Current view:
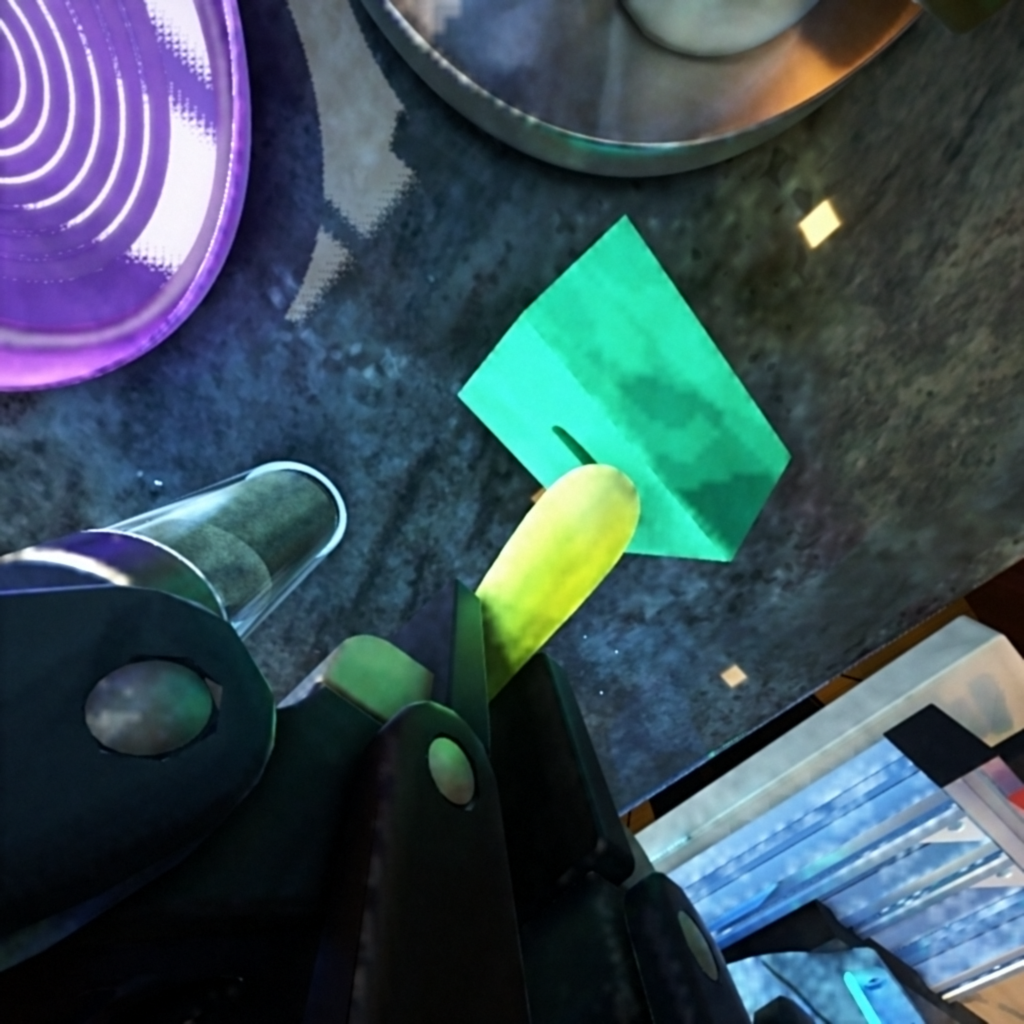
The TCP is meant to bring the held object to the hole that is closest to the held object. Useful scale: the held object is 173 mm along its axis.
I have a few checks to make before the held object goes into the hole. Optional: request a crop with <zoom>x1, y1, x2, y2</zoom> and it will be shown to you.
<zoom>360, 220, 800, 660</zoom>
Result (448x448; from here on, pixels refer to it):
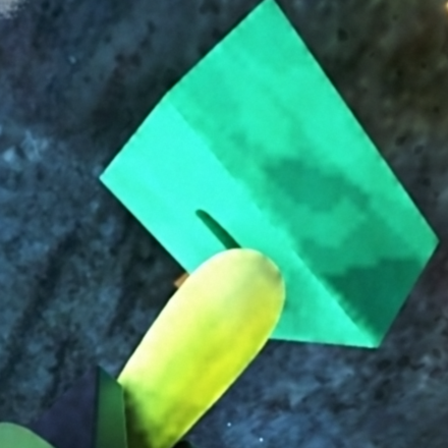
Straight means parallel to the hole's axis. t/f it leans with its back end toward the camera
false
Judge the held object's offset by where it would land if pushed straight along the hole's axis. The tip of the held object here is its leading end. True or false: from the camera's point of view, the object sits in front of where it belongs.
True
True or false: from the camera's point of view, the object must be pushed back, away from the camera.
True
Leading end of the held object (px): [267, 260]
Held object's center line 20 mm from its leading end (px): [212, 335]
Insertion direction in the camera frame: [0.62, -0.73, 0.29]
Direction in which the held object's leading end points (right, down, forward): [0.61, -0.78, 0.15]
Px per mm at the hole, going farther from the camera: 2.0
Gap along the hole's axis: 8.1 mm
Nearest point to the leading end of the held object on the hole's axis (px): [209, 262]
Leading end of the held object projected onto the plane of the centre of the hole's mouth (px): [287, 234]
